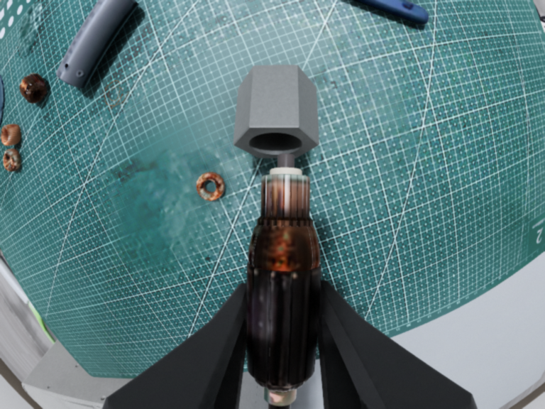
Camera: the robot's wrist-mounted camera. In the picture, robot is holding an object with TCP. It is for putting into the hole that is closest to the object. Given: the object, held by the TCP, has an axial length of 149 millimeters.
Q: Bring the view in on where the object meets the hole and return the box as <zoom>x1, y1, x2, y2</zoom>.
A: <zoom>130, 100, 410, 380</zoom>
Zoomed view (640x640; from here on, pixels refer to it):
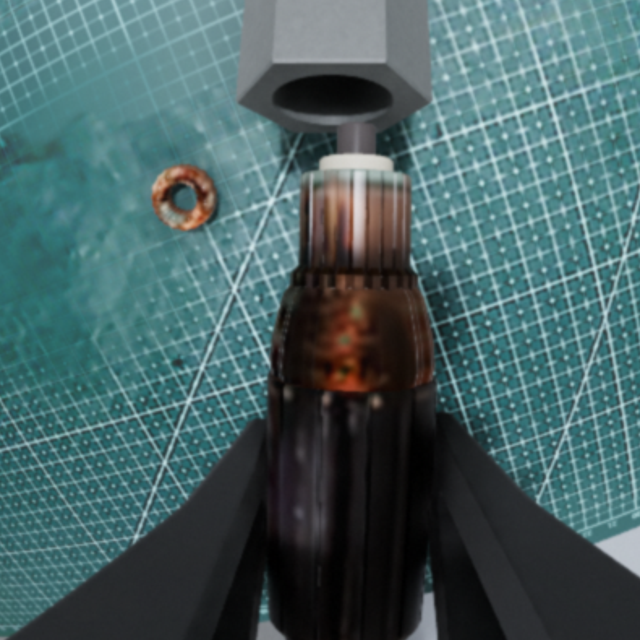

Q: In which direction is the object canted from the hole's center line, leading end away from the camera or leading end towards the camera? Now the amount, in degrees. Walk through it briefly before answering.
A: If it were straight, the object would be seen about 68° from end-on
It's seen about 78° from end-on
Its tail end leans 78 - 68 = 10° away from the camera, so its leading end points towards the camera
So: towards, 10 deg

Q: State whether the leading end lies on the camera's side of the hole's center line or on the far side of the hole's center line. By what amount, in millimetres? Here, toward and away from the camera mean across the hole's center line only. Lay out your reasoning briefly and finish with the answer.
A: Leading end at (356, 125), hole at (333, 102)
Gap along the axis ≈ 2.5 mm
Pushed straight in, it lands at (356, 112)
Its miss has a component of 9.9 px away from the camera
Scale that way ≈ 2.31 px/mm
Offset = 9.9 / 2.31 = 4.3 mm
So: far side, 4.3 mm

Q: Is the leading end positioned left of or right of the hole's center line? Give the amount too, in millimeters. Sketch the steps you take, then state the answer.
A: Leading end at (356, 125), hole at (333, 102)
Gap along the axis ≈ 2.5 mm
Pushed straight in, it lands at (356, 112)
Its miss has a component of 23.6 px right
Scale that way ≈ 5.79 px/mm
Offset = 23.6 / 5.79 = 4.1 mm
So: right, 4.1 mm
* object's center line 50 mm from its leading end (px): (351, 412)
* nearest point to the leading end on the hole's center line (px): (333, 115)
